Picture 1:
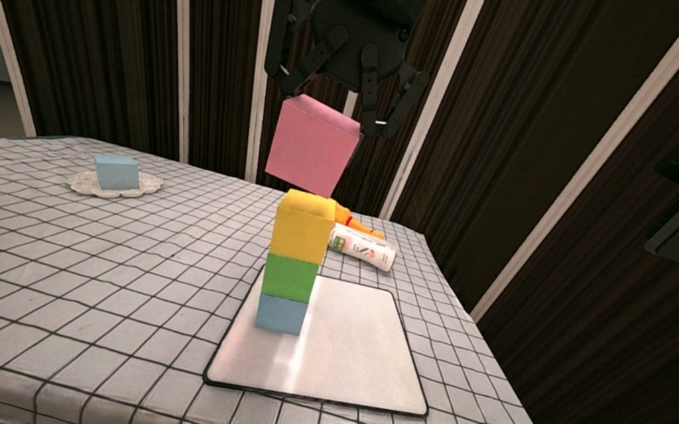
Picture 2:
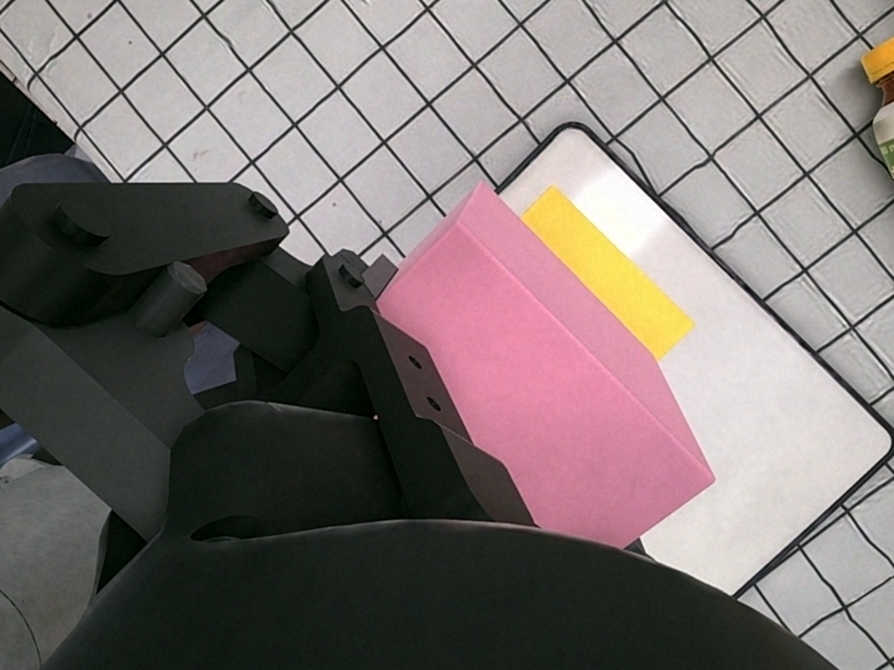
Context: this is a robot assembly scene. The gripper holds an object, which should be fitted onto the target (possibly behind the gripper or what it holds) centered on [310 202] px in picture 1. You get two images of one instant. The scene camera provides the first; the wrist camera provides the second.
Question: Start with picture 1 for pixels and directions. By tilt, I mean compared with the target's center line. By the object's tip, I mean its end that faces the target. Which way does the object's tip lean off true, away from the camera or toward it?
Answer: Away

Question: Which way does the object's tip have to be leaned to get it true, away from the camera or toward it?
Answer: Toward

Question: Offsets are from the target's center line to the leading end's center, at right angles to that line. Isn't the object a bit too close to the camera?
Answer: Yes

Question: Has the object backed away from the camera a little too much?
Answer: No

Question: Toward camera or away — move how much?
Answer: 20 mm away from the camera.

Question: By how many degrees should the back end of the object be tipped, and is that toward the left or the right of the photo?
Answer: 8°, toward the left.

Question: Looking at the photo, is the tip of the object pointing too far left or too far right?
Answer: It's pointing too far left.

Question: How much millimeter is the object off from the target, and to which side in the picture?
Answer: 15 mm to the left

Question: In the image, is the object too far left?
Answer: Yes

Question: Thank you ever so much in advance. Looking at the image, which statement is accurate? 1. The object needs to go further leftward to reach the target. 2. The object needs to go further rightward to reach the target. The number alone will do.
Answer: 2
